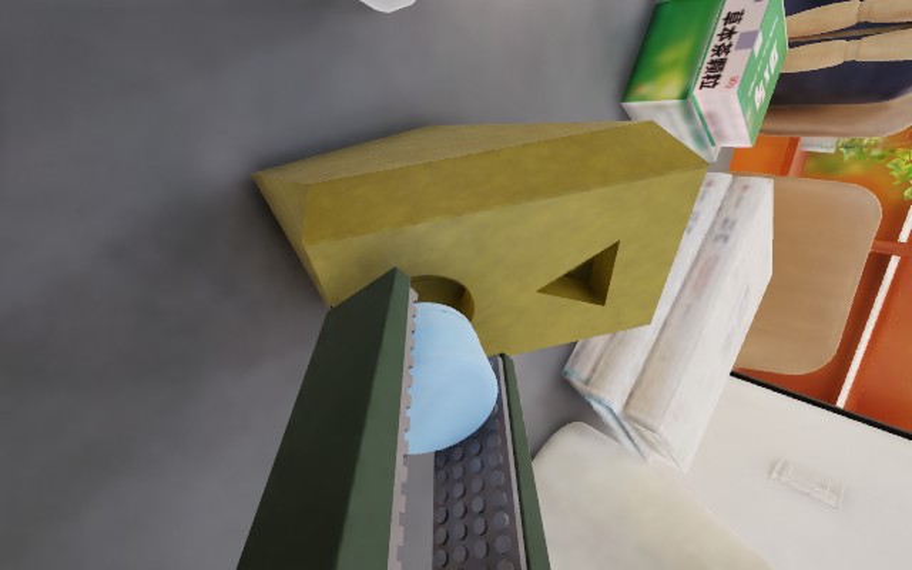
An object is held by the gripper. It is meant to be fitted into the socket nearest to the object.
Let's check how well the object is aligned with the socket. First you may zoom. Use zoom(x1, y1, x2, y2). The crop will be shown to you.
zoom(260, 130, 560, 430)
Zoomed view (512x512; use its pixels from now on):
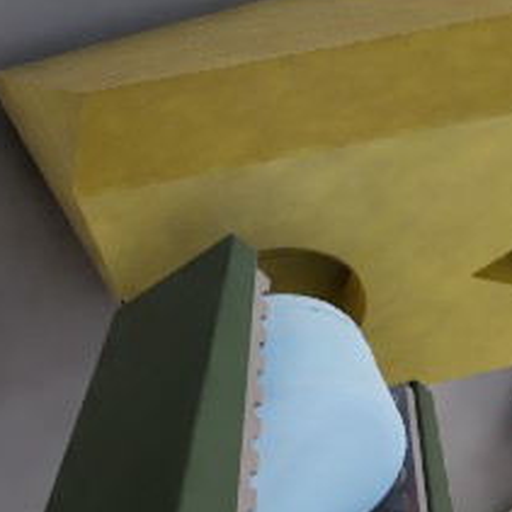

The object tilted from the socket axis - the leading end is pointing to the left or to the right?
Left

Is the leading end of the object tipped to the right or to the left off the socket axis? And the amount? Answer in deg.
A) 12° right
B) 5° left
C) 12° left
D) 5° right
B

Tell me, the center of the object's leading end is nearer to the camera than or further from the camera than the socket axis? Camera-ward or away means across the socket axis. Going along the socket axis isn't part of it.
Nearer

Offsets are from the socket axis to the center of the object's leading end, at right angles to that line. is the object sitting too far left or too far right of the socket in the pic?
too far left

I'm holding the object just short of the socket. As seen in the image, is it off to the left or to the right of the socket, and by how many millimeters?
To the left, 3 mm

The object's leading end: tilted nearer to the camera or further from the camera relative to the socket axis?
Further

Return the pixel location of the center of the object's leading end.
[267, 380]

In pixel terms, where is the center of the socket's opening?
[275, 317]

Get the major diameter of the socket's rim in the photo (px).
188

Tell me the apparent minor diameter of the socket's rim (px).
126

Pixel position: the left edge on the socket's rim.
[181, 334]

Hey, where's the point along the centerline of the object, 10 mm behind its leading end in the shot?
[281, 428]

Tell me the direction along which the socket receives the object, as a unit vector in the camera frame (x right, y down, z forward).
[-0.20, -0.68, 0.71]

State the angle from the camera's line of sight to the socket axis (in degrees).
48

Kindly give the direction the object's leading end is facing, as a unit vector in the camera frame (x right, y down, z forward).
[-0.27, -0.52, 0.81]

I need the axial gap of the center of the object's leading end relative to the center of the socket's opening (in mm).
17

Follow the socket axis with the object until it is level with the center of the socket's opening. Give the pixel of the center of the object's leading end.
[254, 299]

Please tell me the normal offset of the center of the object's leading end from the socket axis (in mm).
6
